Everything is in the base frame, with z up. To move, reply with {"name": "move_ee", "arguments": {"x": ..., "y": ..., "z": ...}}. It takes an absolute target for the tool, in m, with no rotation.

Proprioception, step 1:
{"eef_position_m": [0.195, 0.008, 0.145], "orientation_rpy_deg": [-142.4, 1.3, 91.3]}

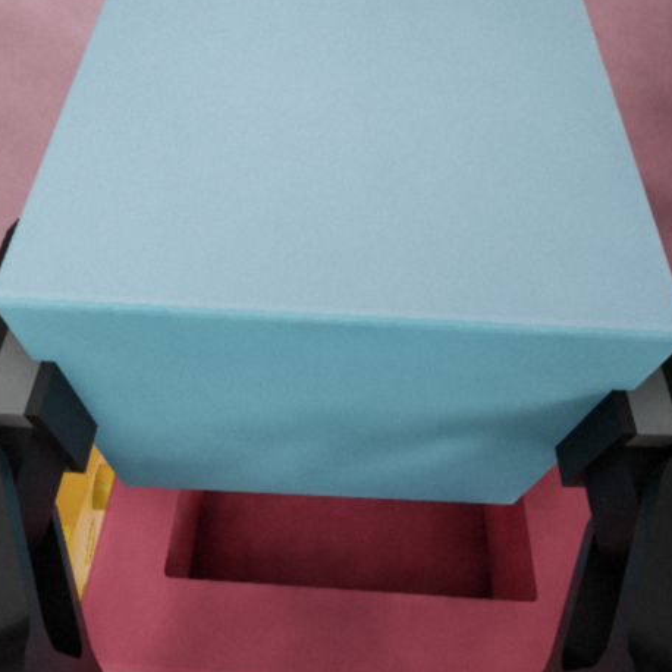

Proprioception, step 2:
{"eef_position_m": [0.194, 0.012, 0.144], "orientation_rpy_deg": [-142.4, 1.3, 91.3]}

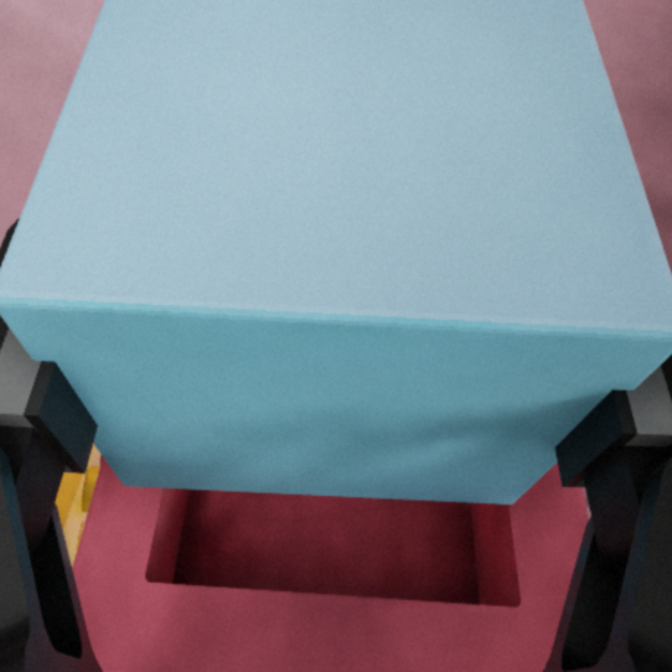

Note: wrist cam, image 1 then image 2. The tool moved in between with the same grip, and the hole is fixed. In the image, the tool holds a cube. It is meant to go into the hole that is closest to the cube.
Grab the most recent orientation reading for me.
[-142.4, 1.3, 91.3]
